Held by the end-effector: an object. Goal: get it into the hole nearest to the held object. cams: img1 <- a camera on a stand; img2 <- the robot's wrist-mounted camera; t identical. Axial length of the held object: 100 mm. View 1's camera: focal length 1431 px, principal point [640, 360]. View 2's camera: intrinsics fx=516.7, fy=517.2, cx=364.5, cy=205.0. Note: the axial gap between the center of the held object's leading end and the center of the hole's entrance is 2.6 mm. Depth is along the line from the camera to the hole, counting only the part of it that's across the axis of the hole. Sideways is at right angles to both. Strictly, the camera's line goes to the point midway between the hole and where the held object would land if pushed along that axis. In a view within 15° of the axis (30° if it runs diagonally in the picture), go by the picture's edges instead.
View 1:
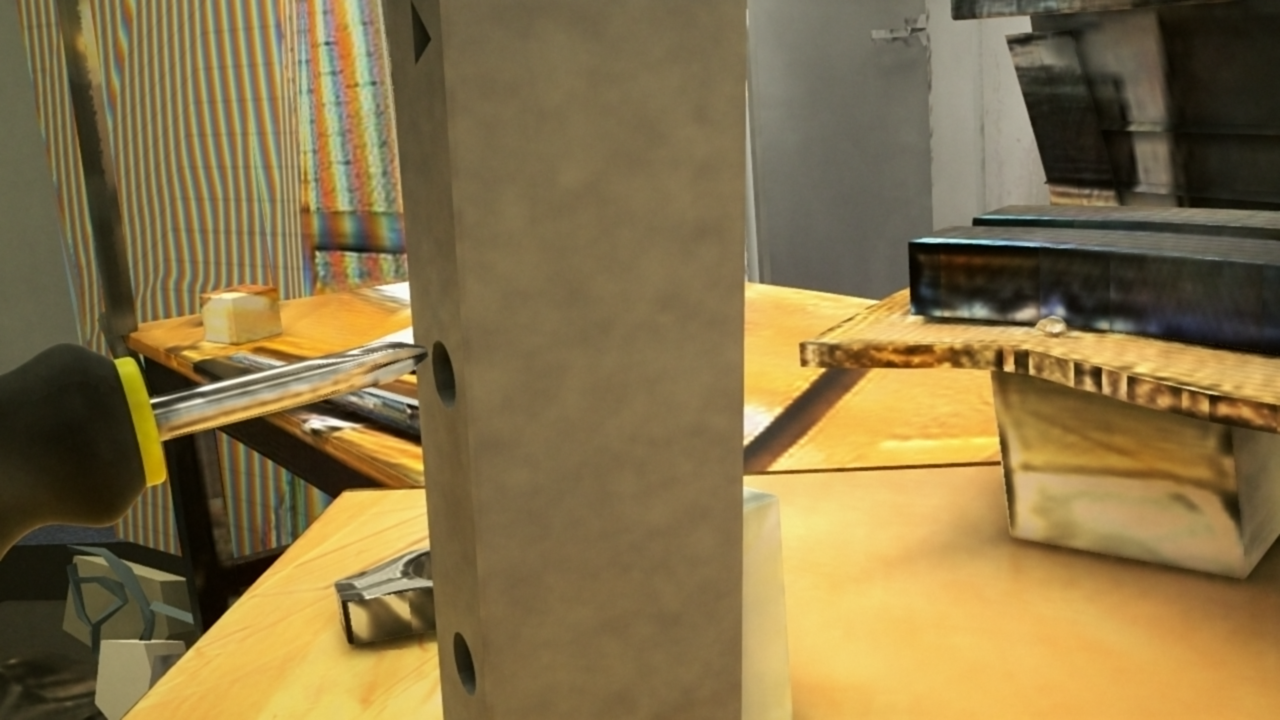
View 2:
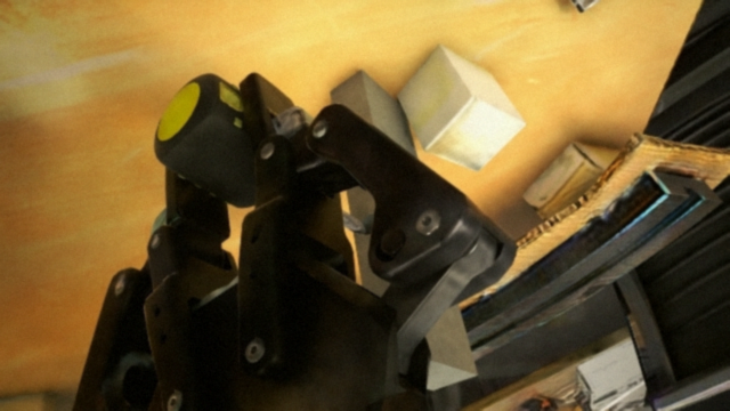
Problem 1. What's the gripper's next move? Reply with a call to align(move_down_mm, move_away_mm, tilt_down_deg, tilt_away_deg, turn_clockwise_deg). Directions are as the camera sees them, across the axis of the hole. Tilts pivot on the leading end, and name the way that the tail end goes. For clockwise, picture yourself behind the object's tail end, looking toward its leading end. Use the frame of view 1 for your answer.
align(3.7, 2.8, -4, -1, 0)

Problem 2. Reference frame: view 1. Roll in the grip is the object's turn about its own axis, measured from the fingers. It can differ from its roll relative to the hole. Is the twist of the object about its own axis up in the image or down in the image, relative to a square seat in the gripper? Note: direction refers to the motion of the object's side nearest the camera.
down
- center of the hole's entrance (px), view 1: [443, 375]
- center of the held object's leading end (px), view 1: [426, 351]
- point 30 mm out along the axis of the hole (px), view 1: [226, 415]
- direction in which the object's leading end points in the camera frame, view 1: [0.89, -0.24, 0.39]
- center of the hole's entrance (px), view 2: [368, 224]
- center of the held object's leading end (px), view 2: [364, 231]
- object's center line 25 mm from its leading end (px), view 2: [327, 208]
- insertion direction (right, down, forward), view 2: [0.60, 0.37, 0.71]
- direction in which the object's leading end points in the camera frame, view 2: [0.61, 0.43, 0.66]
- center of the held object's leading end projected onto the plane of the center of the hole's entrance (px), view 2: [368, 233]
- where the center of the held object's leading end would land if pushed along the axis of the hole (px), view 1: [444, 348]
